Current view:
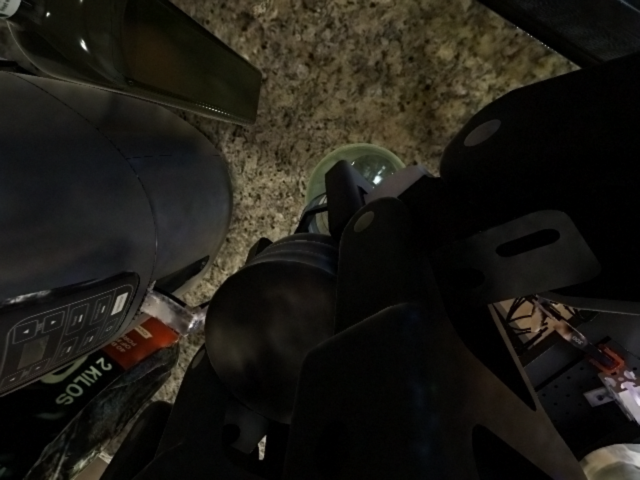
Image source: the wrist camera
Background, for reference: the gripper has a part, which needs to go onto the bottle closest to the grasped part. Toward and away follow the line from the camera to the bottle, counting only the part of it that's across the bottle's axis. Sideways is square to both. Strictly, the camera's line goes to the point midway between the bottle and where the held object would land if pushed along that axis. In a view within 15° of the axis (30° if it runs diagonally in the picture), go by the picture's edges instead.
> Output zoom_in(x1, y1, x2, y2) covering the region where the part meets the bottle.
zoom_in(180, 160, 460, 440)
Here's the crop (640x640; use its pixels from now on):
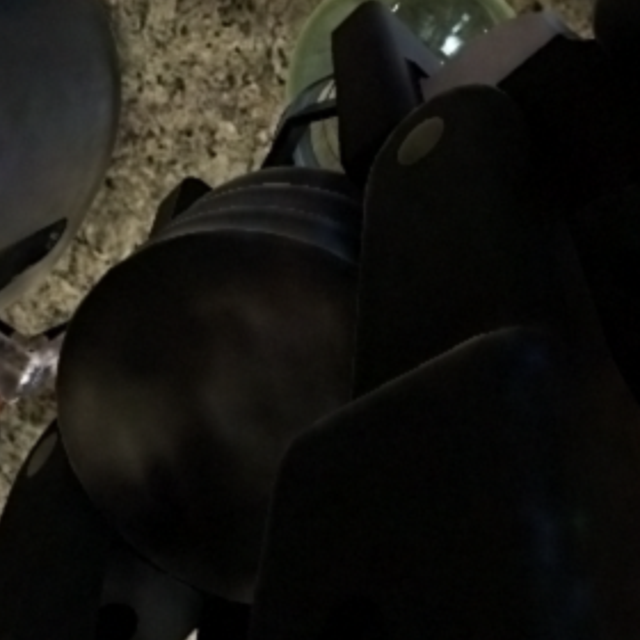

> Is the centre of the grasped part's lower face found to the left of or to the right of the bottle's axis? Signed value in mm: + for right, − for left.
4

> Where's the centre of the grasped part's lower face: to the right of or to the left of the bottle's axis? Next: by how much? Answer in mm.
right, 4 mm

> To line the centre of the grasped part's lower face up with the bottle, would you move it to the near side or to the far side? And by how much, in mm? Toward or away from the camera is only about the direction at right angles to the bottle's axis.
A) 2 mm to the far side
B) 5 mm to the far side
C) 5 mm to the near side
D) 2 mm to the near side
D
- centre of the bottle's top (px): (340, 189)
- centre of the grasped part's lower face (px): (307, 317)
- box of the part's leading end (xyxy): [159, 164, 468, 453]
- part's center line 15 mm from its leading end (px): (260, 413)
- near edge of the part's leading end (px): (386, 187)
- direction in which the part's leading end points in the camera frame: [0.20, -0.27, 0.94]
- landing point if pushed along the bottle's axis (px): (359, 214)
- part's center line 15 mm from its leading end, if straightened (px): (259, 409)
